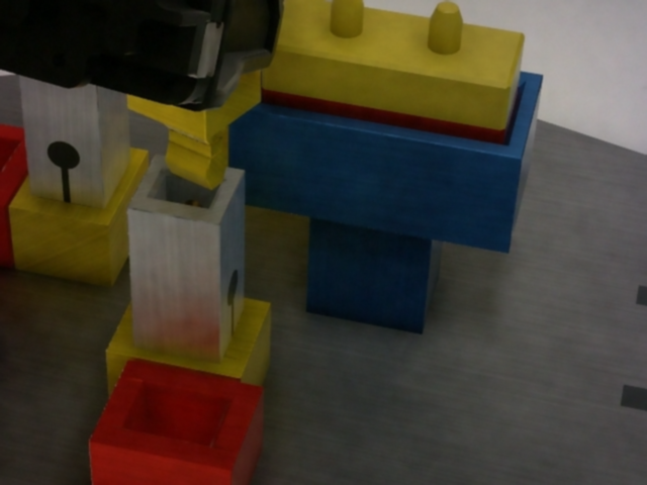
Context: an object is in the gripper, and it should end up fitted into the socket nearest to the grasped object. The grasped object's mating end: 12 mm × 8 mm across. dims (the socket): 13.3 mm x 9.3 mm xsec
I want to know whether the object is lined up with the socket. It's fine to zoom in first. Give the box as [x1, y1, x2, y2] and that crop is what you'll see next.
[90, 70, 260, 240]
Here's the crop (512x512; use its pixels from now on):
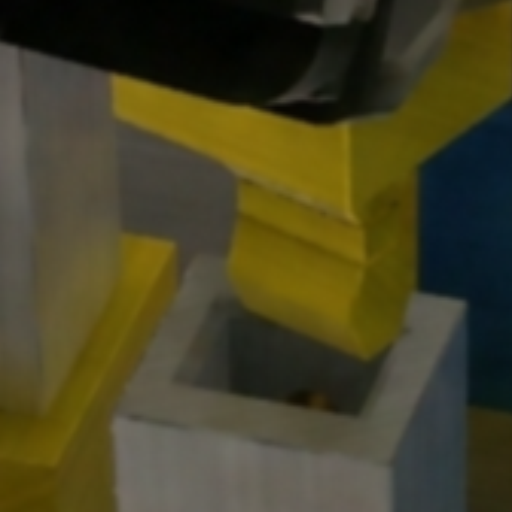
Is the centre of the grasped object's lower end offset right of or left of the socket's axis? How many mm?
right, 2.3 mm
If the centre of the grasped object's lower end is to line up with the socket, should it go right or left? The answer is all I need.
left
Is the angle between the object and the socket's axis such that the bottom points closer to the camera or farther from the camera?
closer
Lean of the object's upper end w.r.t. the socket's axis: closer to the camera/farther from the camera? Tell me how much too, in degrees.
farther, 3.3°
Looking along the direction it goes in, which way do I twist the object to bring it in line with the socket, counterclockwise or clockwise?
Twist it 21.3° counterclockwise.
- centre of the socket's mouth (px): (291, 355)
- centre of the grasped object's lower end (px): (322, 323)
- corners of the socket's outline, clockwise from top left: (222, 298), (402, 331), (363, 414), (179, 379)
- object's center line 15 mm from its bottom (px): (316, 158)
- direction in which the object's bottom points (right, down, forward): [-0.02, 0.80, 0.60]
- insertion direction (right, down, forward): [-0.04, 0.76, 0.65]
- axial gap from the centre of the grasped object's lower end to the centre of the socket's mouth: 3.1 mm
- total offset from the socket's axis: 2.3 mm
